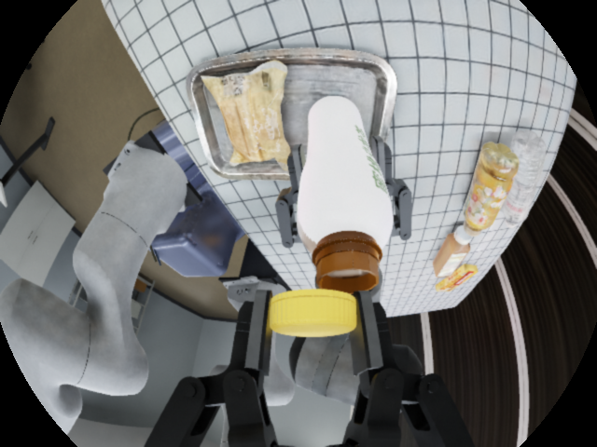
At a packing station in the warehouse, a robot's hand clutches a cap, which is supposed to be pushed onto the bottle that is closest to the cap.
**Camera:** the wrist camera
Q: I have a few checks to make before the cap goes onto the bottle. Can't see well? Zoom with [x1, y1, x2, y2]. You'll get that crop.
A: [190, 187, 450, 447]
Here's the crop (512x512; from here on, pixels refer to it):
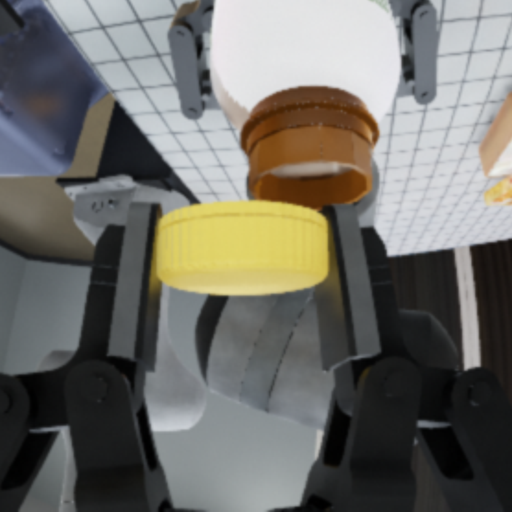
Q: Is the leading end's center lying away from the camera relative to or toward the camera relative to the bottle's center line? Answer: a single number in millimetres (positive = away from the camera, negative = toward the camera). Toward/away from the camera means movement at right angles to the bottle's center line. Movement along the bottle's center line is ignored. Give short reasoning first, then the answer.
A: Leading end at (242, 228), bottle at (311, 189)
Gap along the axis ≈ 14.7 mm
Pushed straight on, it lands at (245, 173)
Its miss has a component of 15.8 px toward the camera
Scale that way ≈ 1.58 px/mm
Offset = 15.8 / 1.58 = 10.0 mm
=> -10.0
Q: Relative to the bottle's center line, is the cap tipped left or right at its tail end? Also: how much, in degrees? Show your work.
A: Leading end at (242, 228)
10 mm back along its center line: (242, 269)
If it were straight, that would be at (239, 268)
The difference has a component of 2.5 px right
At about 4.38 px/mm, that's 2.5 / 4.38 = 0.6 mm
Its tail end leans asin(0.6 / 10) = 3° that way, so its leading end points left
=> right, 3°
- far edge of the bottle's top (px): (307, 211)
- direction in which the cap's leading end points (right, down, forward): [0.03, -0.79, 0.61]
